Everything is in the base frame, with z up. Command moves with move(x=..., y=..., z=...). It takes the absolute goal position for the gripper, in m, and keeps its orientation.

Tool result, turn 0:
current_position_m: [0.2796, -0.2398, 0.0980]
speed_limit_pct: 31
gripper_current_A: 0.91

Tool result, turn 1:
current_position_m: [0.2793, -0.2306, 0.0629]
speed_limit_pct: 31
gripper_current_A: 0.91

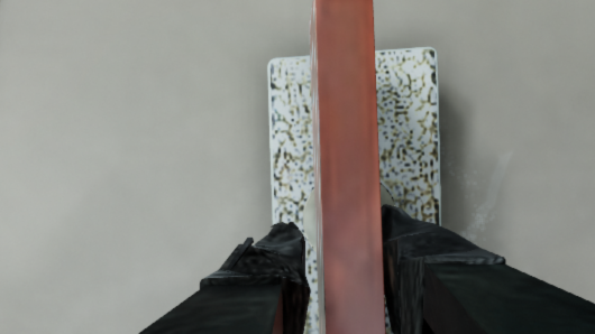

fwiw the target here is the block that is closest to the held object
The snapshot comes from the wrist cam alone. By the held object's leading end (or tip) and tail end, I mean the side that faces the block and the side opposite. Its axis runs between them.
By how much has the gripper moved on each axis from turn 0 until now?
[-0.0003, 0.0092, -0.0351]
